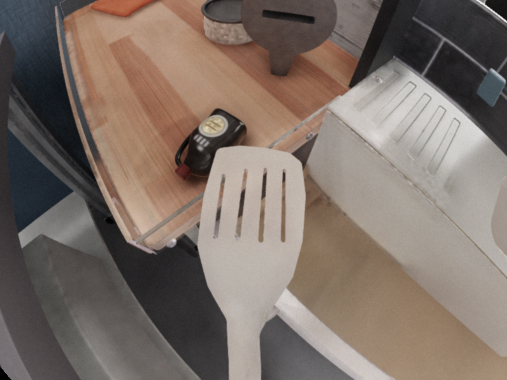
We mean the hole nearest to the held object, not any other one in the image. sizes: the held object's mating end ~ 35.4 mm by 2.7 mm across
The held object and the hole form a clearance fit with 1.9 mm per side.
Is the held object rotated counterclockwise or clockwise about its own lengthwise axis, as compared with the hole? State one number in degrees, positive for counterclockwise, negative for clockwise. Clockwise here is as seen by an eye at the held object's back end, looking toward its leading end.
-1
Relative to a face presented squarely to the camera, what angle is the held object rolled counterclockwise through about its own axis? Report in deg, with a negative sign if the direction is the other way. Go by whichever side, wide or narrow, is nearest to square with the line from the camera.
-2
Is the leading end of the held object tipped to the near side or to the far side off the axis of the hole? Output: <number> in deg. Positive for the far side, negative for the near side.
11
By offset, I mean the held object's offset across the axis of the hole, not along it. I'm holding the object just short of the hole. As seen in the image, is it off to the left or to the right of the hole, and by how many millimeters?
To the left, 9 mm
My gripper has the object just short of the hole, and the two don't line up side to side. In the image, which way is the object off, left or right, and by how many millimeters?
Left, 9 mm
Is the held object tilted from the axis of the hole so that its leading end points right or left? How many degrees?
2° left
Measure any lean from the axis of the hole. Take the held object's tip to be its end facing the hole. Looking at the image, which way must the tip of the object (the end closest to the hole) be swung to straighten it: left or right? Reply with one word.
right
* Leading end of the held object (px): [259, 148]
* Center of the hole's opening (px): [288, 16]
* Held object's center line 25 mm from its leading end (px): [255, 201]
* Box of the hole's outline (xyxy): [261, 9, 315, 24]
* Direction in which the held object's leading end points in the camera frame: [-0.01, -0.69, 0.72]
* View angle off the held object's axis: 47°
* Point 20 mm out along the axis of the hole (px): [287, 29]
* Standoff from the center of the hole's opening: 115 mm
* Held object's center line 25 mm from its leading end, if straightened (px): [253, 206]
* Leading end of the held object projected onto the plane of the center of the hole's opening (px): [276, 15]
